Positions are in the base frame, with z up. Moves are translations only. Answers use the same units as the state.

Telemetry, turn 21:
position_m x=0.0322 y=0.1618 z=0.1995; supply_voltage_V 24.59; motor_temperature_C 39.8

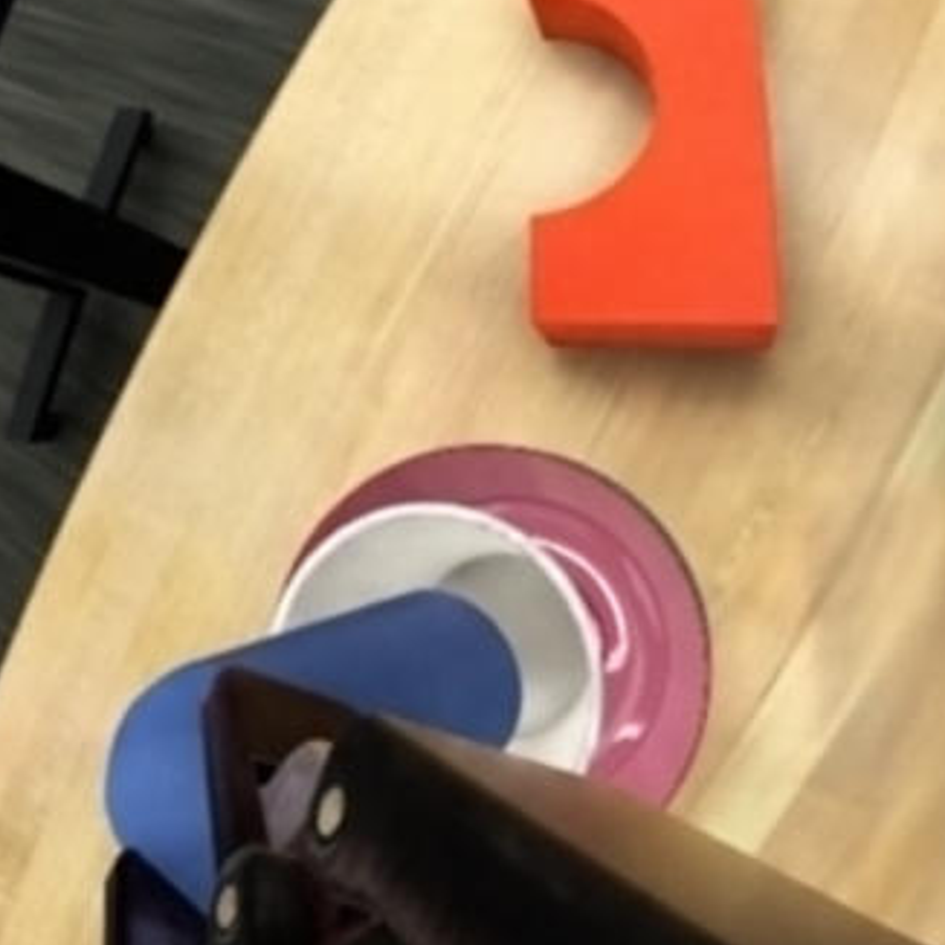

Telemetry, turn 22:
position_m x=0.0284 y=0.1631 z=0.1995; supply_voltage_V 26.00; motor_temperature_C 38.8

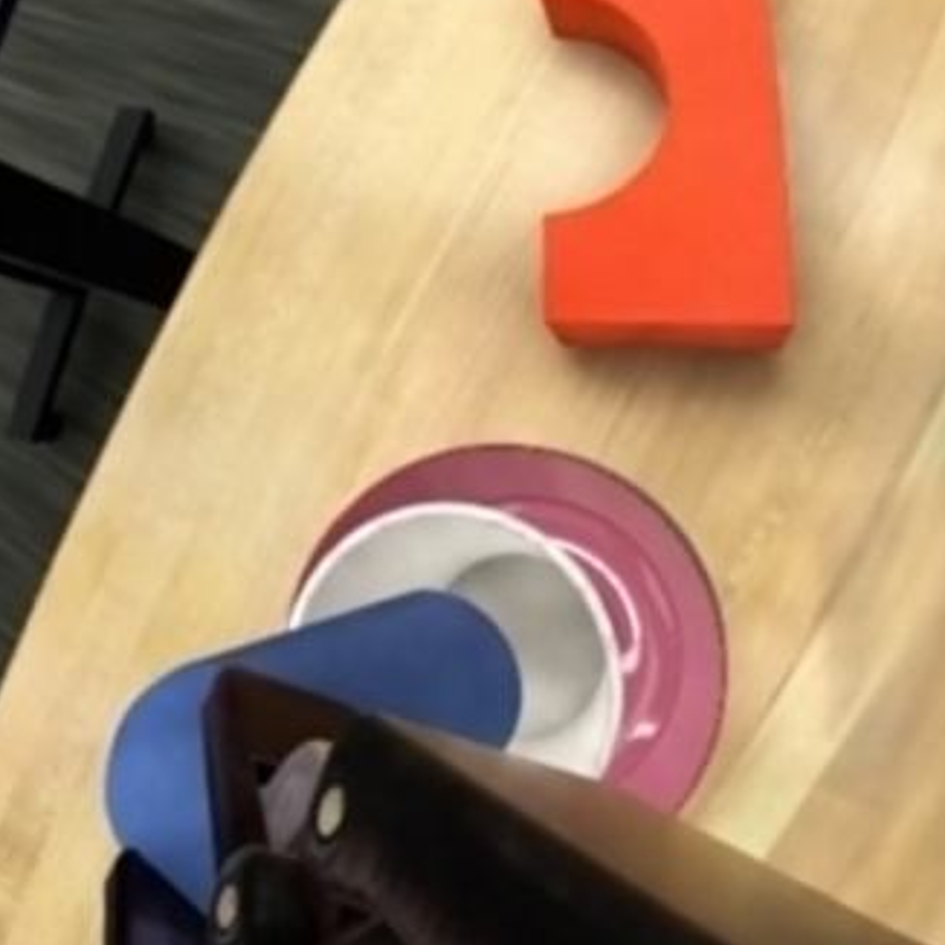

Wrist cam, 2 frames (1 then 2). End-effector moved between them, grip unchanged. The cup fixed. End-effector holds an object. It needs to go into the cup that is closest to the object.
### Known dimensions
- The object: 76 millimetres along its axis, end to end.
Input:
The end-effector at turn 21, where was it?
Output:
x=0.0322 y=0.1618 z=0.1995
